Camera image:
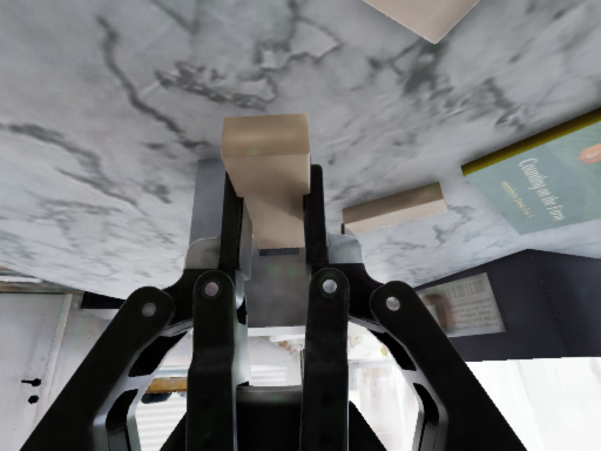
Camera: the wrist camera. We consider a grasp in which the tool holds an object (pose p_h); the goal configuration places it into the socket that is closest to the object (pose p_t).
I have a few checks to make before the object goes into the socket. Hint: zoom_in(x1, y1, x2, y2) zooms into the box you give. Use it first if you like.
zoom_in(170, 90, 390, 310)
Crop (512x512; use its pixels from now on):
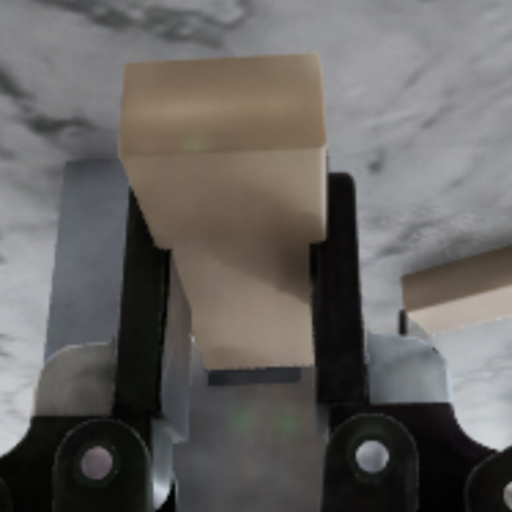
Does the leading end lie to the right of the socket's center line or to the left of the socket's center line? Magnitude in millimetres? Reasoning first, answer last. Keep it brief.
Leading end at [264, 336], socket at [242, 352]
Gap along the axis ≈ 14.3 mm
Pushed straight in, it lands at [269, 360]
Its miss has a component of 24.4 px to the right
Scale that way ≈ 4.37 px/mm
Offset = 24.4 / 4.37 = 5.6 mm
So: 5.6 mm right
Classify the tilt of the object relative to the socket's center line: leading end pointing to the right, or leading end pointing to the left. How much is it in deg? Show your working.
Leading end at [264, 336]
50 mm back along its center line: [241, 210]
If it were straight, that would be at [240, 211]
The difference has a component of 2.1 px to the right
At about 6.57 px/mm, that's 2.1 / 6.57 = 0.3 mm
Its back end leans asin(0.3 / 50) = 0° that way
So: 0°
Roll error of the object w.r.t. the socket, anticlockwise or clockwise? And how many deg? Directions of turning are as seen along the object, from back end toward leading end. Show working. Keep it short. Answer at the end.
Across its leading end, its midline runs from [205, 339] to [324, 333]
Matched to the socket, that would run from [205, 338] to [324, 333]
So it's rolled about 1° anticlockwise
So: 1° anticlockwise
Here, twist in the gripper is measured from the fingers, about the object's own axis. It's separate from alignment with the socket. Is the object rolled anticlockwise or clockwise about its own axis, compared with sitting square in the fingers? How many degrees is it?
2° anticlockwise
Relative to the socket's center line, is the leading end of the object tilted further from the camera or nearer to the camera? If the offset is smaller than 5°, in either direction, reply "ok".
ok
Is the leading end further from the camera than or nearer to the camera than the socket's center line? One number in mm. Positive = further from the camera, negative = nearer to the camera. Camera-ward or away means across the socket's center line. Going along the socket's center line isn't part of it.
-3.4
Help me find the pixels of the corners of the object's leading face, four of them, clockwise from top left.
[205, 308], [322, 302], [326, 365], [205, 371]
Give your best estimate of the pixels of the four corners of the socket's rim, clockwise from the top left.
[186, 323], [298, 318], [301, 382], [184, 387]
